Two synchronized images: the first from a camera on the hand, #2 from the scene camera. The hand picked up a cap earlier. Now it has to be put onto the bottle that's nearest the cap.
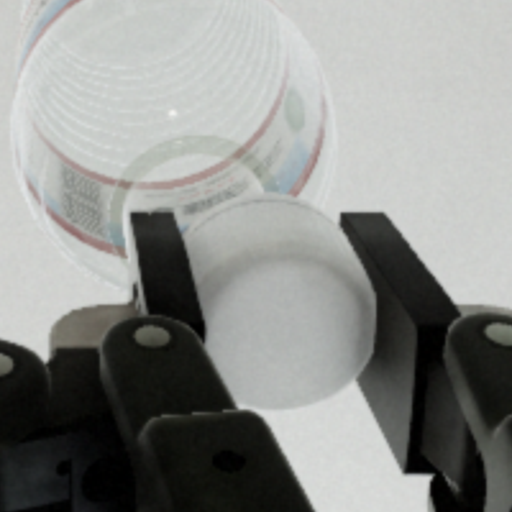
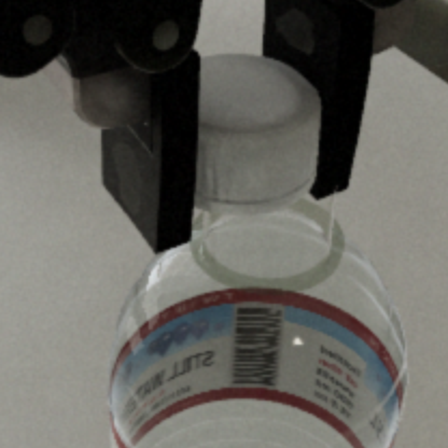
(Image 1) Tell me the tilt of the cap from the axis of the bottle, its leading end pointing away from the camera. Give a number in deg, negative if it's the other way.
+3

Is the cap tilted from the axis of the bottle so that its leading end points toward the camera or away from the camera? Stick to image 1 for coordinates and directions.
Away

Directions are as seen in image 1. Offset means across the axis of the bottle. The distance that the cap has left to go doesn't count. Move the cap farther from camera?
No

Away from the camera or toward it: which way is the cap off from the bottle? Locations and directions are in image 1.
away

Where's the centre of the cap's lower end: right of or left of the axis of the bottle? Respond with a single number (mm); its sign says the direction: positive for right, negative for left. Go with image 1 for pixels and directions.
+6.9

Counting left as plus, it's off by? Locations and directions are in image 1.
-6.9 mm
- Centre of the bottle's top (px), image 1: (196, 219)
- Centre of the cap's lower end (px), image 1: (260, 278)
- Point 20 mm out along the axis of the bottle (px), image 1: (213, 282)
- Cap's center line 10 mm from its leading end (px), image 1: (273, 312)
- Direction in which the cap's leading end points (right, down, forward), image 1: [0.00, -0.29, 0.96]
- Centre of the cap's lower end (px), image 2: (235, 164)
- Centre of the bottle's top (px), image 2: (267, 236)
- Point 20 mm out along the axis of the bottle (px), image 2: (271, 146)
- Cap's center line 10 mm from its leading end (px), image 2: (238, 116)
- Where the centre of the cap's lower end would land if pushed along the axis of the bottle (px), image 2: (233, 247)
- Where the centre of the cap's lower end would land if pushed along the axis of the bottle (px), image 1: (239, 220)
